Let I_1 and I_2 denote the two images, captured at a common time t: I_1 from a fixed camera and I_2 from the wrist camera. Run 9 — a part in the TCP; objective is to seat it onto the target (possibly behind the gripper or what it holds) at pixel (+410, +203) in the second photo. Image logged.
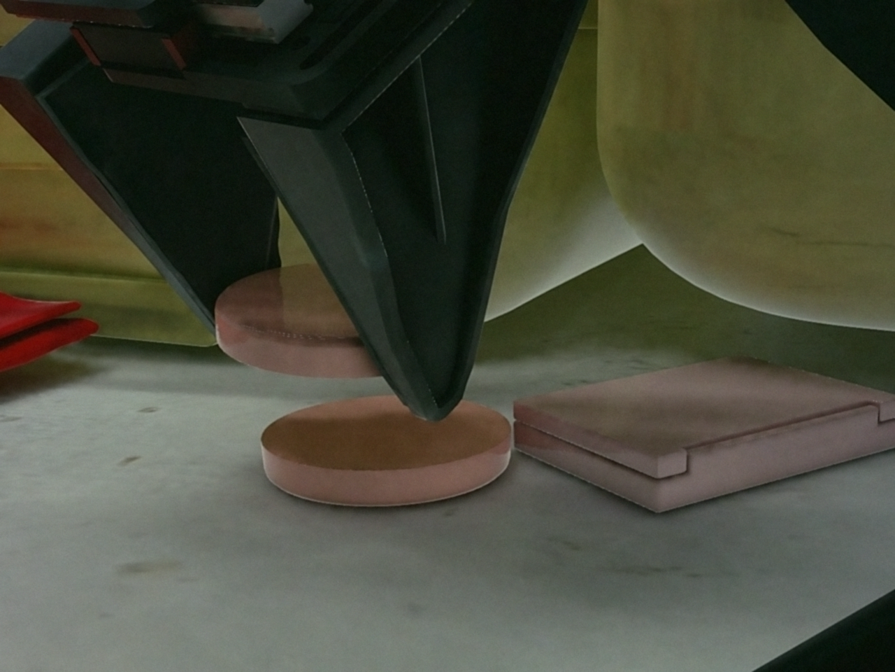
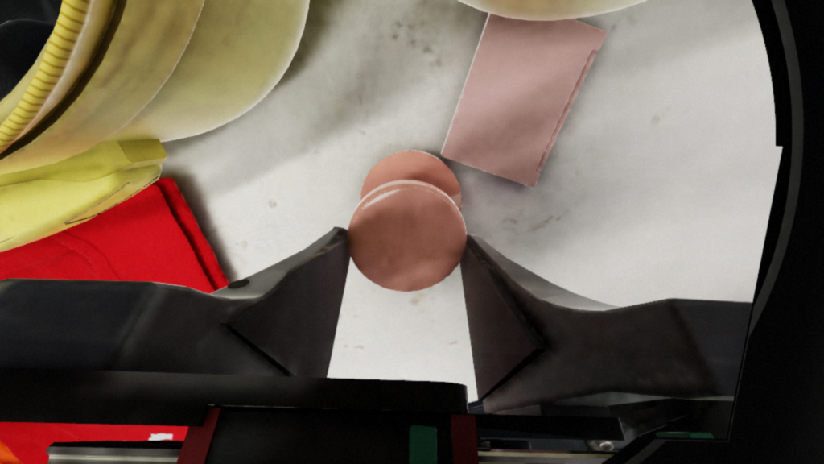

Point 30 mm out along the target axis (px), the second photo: [406, 219]
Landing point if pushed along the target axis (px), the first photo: [354, 439]
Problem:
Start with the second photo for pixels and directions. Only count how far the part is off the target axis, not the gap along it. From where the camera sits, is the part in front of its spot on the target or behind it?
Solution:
behind
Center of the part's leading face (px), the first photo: [349, 331]
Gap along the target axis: 24.6 mm
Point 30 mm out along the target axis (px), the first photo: [381, 299]
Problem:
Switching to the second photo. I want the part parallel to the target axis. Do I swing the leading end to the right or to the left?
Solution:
Right
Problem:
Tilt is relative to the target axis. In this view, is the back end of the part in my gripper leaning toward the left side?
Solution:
No
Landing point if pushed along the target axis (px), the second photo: [410, 220]
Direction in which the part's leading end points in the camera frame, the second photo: [-0.04, -0.41, 0.91]
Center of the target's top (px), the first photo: [386, 428]
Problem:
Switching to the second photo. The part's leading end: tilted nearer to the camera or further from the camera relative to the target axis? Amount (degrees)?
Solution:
Nearer, 2 degrees
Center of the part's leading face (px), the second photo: [407, 235]
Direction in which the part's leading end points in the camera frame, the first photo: [-0.01, 0.94, 0.33]
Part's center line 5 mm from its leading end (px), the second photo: [407, 240]
